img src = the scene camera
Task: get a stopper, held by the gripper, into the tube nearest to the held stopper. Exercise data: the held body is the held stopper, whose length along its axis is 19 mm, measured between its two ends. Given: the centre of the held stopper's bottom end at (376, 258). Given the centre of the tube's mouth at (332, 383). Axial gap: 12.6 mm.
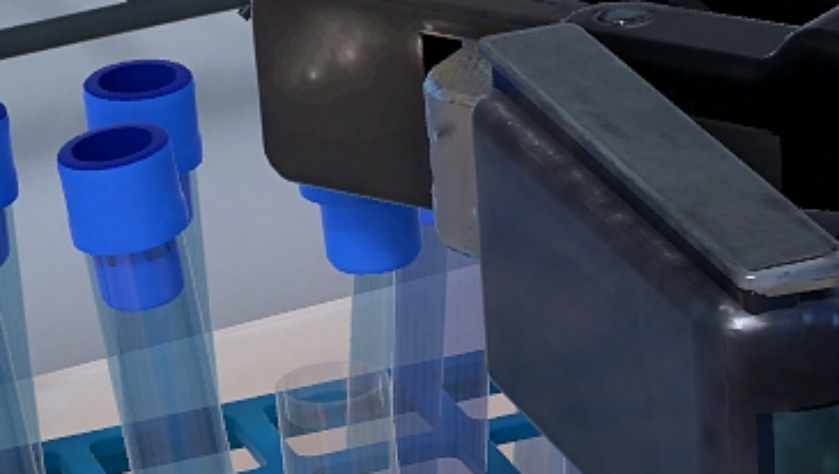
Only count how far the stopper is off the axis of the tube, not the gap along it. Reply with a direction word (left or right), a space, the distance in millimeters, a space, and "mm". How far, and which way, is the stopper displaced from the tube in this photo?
right 5.7 mm

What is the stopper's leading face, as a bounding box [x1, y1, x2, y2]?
[327, 240, 424, 277]

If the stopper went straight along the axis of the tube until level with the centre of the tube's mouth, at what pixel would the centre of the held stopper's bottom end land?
(387, 373)

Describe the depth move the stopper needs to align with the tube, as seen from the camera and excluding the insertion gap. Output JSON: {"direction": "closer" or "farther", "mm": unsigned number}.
{"direction": "closer", "mm": 1.2}

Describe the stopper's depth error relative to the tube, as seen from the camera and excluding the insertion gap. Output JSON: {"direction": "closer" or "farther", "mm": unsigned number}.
{"direction": "farther", "mm": 1.2}

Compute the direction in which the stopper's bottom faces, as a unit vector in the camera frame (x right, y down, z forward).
[0.11, 0.93, 0.34]

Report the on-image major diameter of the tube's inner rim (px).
98

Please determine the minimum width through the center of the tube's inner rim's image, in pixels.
38

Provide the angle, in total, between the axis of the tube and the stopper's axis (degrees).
2
